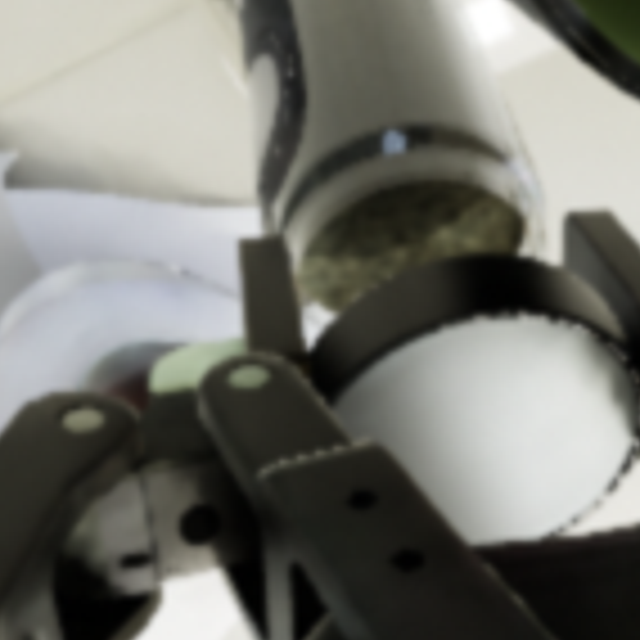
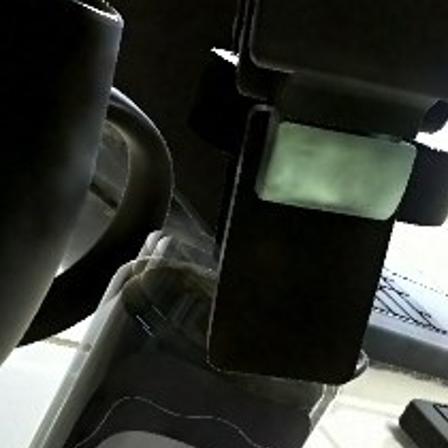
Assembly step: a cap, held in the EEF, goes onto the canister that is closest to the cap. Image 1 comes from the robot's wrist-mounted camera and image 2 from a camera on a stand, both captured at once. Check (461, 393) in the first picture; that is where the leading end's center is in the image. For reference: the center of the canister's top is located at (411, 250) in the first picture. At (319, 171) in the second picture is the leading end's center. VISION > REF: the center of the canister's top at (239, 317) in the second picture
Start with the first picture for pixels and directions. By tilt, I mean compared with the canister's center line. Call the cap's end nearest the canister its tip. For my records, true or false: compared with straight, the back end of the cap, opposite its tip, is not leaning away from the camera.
True
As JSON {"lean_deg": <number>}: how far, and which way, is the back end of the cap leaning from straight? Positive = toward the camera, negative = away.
{"lean_deg": 9}
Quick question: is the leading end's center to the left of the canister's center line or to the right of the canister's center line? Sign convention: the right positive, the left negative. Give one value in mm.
2
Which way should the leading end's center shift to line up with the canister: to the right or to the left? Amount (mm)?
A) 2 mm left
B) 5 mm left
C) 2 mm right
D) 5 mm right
A
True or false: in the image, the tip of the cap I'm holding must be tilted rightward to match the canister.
True
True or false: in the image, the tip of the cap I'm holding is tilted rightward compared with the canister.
False
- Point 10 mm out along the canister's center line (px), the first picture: (422, 297)
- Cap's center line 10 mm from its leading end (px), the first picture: (477, 444)
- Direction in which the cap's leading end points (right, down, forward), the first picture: [-0.04, -0.48, 0.87]
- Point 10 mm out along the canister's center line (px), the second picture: (267, 269)
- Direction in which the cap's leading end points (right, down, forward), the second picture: [-0.37, 0.87, 0.33]
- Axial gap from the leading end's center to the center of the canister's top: 28 mm
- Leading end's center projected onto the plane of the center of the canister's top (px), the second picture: (238, 313)
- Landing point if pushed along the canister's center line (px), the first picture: (424, 248)
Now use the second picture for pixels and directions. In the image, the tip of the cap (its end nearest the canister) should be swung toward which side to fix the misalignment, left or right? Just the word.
left
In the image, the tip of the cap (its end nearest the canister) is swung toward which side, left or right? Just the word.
right
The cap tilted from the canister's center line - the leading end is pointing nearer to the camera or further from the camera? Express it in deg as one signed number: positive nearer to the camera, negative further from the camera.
-2
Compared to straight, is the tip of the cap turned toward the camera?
No
